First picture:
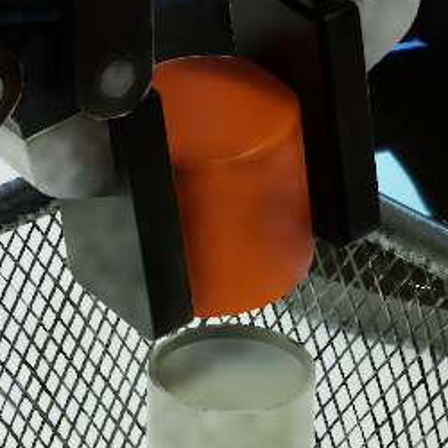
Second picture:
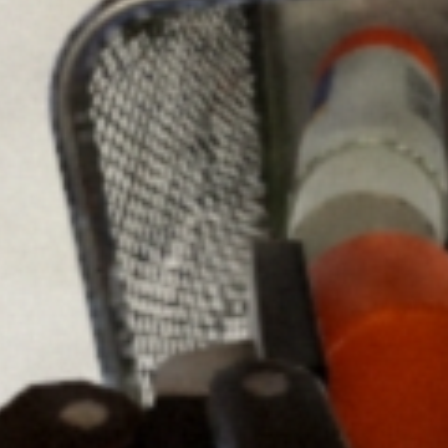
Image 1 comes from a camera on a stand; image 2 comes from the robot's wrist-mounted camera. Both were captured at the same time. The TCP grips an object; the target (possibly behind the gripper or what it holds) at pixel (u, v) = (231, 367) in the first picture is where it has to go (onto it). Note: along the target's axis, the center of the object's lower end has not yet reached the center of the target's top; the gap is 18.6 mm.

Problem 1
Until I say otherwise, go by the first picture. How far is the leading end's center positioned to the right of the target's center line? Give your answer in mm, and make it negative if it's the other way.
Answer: -2.7

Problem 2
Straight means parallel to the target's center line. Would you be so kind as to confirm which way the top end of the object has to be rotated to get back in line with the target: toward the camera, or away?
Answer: Away

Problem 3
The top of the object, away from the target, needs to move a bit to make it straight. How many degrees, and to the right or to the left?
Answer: 5.9° to the right

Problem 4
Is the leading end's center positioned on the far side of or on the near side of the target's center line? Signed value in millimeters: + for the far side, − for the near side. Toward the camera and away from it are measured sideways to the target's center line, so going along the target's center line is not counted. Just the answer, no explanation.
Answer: -1.1

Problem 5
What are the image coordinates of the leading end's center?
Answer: (214, 257)

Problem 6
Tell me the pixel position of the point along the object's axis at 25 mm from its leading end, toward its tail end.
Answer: (198, 109)

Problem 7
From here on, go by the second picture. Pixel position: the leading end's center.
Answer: (380, 324)

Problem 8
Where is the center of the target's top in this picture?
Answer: (363, 265)

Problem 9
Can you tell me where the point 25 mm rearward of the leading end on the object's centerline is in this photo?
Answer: (409, 408)

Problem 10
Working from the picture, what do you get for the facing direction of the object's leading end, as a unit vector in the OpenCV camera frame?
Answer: [0.01, -0.46, 0.89]

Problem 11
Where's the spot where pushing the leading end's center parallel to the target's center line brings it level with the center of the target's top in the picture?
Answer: (382, 270)

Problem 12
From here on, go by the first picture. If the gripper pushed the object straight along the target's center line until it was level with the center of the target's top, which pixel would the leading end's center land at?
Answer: (212, 371)

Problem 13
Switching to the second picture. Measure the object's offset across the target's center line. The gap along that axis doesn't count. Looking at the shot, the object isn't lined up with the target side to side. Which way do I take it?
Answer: Left

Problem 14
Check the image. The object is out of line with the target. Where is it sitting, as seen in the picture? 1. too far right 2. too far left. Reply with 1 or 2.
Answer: 1
